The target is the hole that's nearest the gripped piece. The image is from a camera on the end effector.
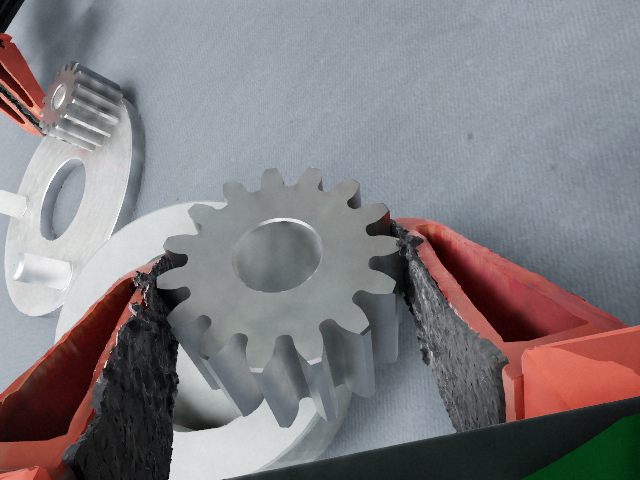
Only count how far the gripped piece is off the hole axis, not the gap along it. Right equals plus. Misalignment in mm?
28 mm
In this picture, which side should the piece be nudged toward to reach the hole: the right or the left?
It should be nudged toward the left.
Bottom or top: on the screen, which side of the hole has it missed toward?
bottom
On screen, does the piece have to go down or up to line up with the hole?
Up
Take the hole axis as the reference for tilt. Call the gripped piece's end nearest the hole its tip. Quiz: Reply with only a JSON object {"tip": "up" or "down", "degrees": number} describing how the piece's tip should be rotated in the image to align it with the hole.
{"tip": "up", "degrees": 19}
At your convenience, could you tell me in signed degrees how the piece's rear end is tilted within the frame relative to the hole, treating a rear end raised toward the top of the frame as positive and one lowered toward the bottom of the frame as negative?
+19°
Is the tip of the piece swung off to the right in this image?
Yes.
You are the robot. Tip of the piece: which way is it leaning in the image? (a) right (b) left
a
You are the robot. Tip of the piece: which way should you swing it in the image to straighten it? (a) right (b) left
b
